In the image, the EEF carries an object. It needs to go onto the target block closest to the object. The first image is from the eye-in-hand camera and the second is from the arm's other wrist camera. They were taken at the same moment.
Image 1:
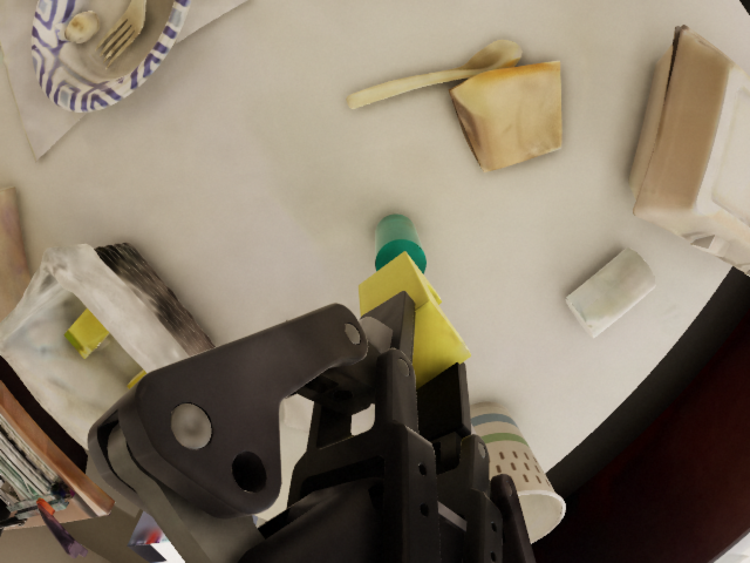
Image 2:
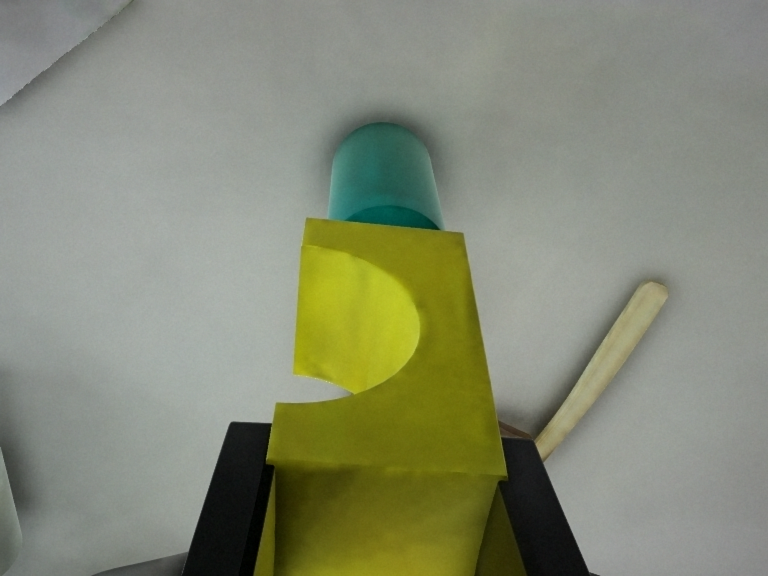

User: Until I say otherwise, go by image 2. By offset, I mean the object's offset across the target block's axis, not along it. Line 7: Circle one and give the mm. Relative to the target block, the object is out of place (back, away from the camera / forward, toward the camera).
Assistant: Forward, toward the camera, 5.8 mm
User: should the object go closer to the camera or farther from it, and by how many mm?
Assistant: farther from the camera, 5.8 mm
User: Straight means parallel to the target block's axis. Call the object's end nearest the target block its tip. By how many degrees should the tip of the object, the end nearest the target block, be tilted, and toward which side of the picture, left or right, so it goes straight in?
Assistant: 2° to the left
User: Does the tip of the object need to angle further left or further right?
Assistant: Further left
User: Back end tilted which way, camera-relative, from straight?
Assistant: Away from the camera.
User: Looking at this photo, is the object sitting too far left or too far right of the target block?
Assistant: It's sitting too far left.
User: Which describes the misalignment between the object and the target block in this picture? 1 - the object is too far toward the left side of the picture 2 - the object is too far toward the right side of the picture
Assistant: 1
